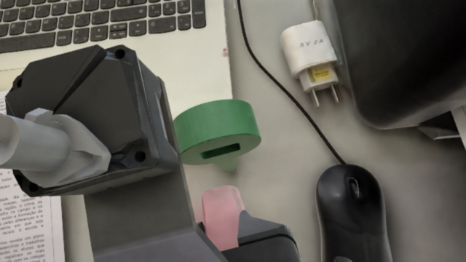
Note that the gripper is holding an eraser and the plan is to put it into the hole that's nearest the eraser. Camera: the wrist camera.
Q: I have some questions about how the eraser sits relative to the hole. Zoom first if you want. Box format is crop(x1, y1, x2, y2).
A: crop(130, 90, 290, 250)
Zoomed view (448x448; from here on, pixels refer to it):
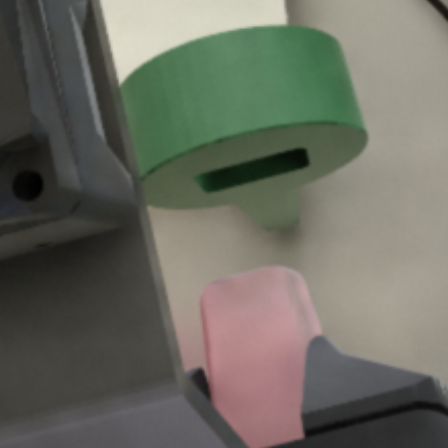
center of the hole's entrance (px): (253, 171)
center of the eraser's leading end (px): (248, 274)
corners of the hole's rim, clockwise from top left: (191, 176), (305, 145), (310, 166), (206, 194)
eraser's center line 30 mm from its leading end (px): (279, 406)
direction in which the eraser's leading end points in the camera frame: [-0.24, -0.92, 0.31]
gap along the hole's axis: 24.2 mm
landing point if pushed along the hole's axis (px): (225, 177)
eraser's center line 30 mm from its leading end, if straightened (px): (279, 406)
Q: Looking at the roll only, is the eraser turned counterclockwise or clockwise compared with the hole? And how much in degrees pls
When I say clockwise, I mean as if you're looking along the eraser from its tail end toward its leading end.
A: counterclockwise, 9 degrees
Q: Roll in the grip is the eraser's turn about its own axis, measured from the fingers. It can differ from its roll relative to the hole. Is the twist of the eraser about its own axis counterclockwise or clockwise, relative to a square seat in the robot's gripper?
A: counterclockwise
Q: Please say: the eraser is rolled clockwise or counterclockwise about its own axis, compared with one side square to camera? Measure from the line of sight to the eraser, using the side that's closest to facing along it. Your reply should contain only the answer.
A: counterclockwise
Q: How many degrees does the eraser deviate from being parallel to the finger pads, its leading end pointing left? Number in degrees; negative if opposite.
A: 0
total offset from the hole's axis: 7.0 mm
